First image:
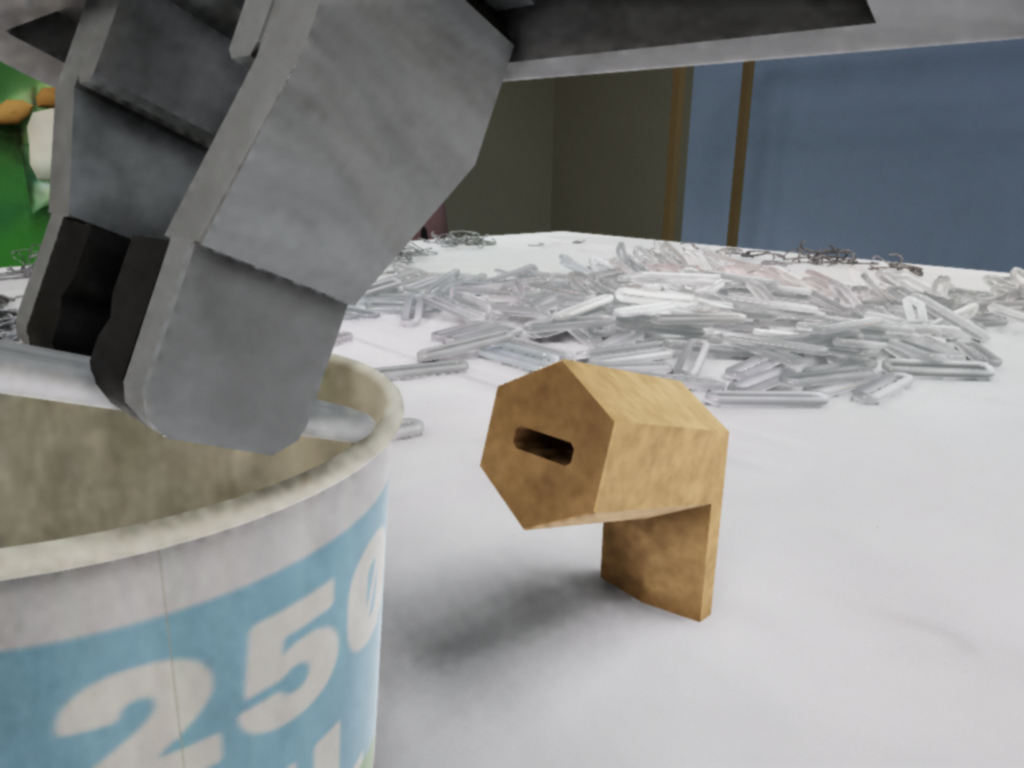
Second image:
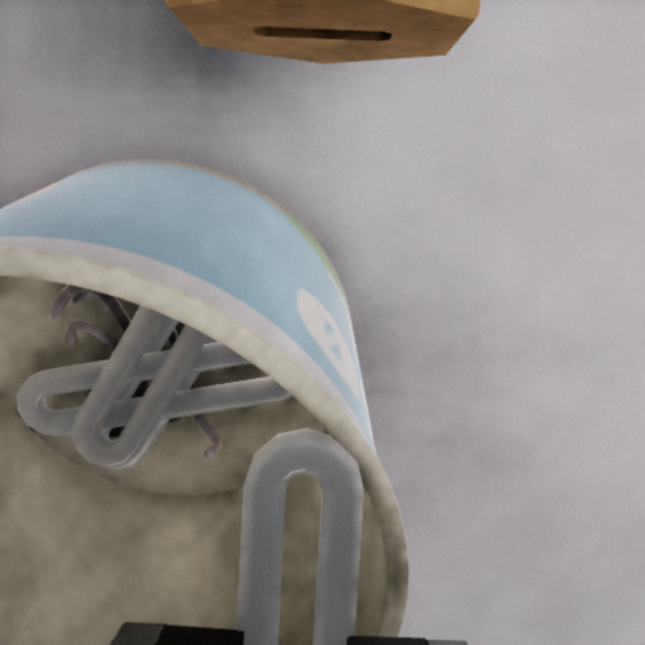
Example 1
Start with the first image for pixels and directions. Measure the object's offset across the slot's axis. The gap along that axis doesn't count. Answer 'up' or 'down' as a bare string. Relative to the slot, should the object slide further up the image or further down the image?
down
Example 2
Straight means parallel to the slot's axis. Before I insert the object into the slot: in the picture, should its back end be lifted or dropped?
Dropped
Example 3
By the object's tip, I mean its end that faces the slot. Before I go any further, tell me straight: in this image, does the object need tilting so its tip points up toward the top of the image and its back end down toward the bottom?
Yes
